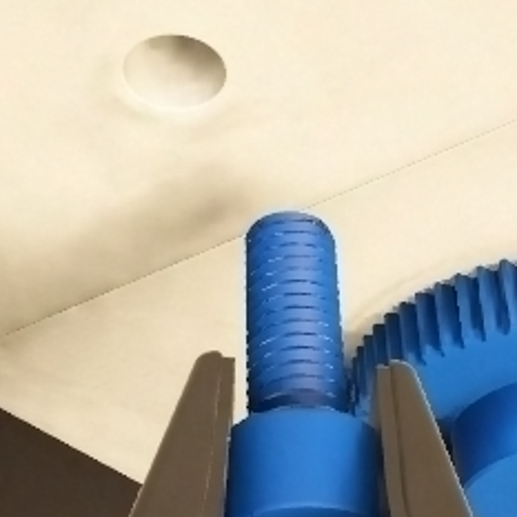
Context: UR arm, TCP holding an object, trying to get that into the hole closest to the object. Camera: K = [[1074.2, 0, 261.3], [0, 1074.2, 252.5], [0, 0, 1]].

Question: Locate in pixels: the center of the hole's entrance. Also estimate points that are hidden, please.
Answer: [174, 74]
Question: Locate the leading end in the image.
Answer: [290, 239]
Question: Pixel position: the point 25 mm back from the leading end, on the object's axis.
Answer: [301, 499]
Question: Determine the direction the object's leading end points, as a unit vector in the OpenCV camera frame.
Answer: [-0.02, -0.79, 0.61]
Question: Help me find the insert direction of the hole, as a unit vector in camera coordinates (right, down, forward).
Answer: [-0.01, -0.81, 0.59]
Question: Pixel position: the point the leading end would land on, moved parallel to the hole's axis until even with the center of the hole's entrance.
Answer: [287, 149]
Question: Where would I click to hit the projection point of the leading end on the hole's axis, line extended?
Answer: [169, 167]
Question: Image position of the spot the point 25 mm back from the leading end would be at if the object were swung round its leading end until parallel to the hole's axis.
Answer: [297, 502]
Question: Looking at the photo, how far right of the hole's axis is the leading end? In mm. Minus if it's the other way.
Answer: 10
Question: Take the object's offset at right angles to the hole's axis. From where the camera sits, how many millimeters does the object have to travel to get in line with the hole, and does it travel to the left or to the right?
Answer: 10 mm, to the left
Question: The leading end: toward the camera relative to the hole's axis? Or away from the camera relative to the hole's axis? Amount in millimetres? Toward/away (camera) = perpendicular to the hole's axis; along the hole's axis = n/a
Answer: away, 10 mm
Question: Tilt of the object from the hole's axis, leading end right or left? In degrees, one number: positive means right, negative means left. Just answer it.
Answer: 0
